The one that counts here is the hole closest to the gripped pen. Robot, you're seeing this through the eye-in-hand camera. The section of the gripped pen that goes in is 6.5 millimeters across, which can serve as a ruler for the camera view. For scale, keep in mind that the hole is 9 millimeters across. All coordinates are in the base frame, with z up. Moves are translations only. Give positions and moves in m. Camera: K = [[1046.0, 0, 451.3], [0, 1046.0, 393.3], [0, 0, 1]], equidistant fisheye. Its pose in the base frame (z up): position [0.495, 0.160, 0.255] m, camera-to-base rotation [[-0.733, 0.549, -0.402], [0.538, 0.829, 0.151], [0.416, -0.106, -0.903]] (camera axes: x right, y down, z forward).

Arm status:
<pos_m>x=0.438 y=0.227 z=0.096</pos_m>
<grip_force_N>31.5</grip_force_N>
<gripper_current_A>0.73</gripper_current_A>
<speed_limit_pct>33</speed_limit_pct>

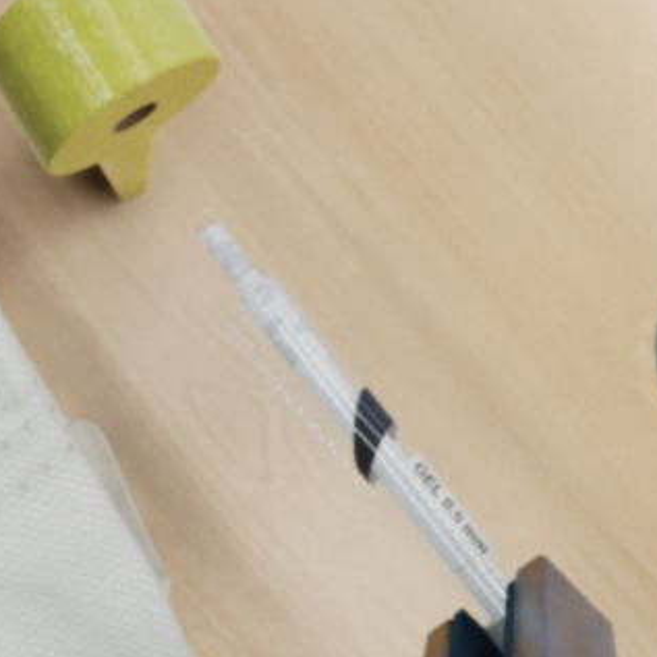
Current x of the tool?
0.438 m
